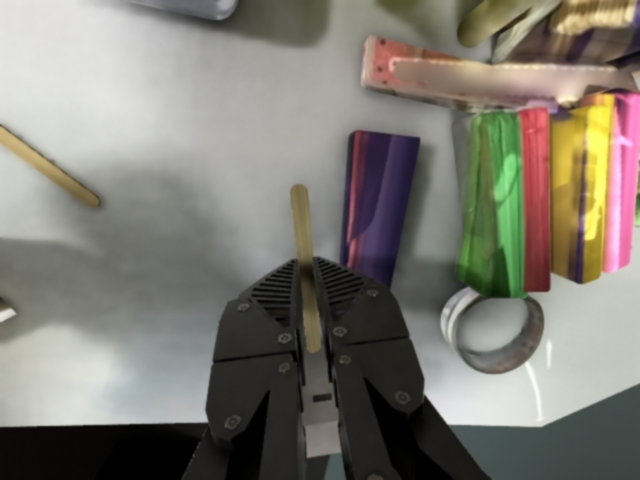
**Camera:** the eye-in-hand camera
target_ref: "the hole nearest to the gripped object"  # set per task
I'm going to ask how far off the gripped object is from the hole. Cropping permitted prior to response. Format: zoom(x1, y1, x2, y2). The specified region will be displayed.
zoom(260, 290, 420, 450)
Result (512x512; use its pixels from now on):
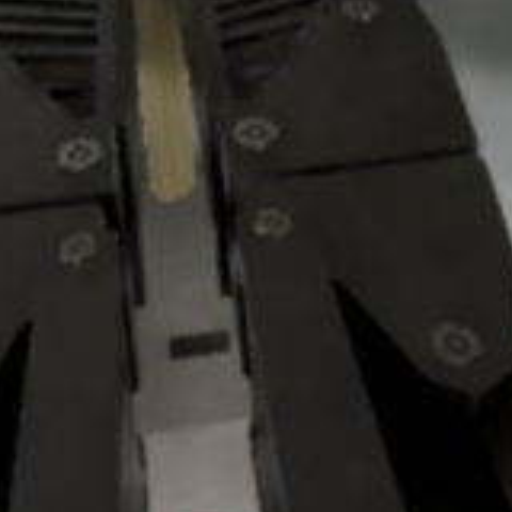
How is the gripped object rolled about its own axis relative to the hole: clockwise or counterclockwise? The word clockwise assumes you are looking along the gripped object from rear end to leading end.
counterclockwise
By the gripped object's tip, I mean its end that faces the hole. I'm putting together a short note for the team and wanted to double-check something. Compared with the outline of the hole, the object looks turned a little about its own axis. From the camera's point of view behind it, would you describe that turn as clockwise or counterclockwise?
Counterclockwise
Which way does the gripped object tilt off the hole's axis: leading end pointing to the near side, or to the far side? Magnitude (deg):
far side, 1°
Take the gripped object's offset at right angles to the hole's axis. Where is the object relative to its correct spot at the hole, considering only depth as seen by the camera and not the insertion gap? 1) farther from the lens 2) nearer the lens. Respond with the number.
1
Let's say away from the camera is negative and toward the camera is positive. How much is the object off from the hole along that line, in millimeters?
-8 mm
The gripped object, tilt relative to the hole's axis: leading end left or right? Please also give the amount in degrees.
left, 1°
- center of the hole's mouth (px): (199, 344)
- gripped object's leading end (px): (174, 196)
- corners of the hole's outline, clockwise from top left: (168, 338), (228, 329), (231, 351), (170, 360)
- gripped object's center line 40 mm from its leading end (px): (158, 30)
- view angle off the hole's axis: 40°
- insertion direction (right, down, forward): [0.09, 0.95, 0.30]
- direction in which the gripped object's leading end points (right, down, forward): [0.07, 0.95, 0.31]
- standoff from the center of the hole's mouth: 31 mm
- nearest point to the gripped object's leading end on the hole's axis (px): (186, 225)
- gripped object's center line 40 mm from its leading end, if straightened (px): (155, 29)
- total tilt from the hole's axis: 1°
